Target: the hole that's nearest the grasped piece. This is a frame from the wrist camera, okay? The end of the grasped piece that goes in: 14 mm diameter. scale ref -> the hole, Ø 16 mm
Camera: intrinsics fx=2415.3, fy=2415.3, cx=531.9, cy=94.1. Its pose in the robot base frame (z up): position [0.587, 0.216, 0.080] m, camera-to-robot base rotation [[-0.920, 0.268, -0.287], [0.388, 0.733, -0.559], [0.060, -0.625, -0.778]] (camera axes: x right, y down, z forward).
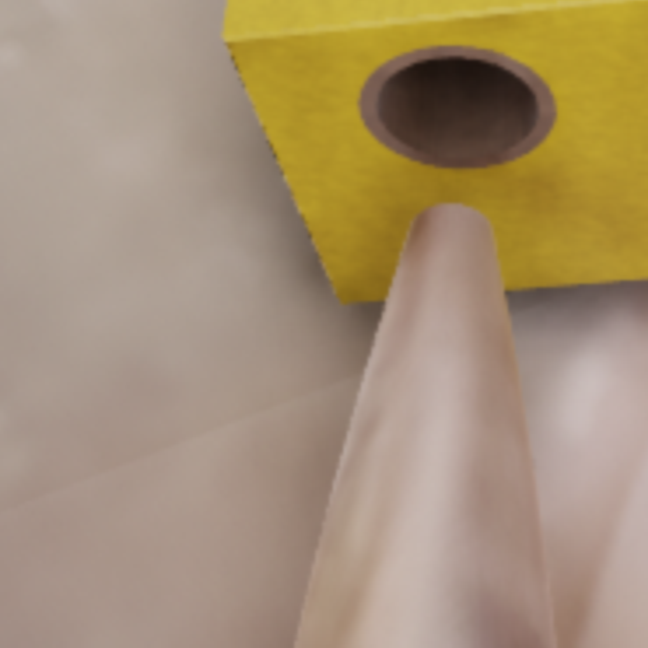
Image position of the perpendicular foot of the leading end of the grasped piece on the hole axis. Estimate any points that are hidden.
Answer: (454, 160)

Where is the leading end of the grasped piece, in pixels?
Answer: (452, 219)

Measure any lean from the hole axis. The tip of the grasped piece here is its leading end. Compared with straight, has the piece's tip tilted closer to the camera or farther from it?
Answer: Farther from the camera.

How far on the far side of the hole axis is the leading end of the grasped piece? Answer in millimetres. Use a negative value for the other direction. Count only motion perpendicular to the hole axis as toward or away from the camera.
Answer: 9.7

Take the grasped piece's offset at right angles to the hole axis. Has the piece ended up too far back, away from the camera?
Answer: Yes

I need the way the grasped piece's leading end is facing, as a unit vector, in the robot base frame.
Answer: [-0.41, -0.90, -0.15]

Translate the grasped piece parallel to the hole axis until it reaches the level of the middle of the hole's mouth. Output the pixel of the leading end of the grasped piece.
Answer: (455, 168)

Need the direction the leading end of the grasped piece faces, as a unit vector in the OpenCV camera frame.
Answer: [0.02, -0.68, 0.74]

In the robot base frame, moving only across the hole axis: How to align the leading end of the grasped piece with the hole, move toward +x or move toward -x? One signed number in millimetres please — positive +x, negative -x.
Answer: 0.1

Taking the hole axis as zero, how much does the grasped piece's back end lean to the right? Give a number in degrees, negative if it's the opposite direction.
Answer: 0

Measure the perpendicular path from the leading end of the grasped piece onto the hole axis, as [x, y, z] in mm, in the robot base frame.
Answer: [0.1, 0.0, 9.7]

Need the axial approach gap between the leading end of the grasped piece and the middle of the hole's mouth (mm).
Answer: 6.4
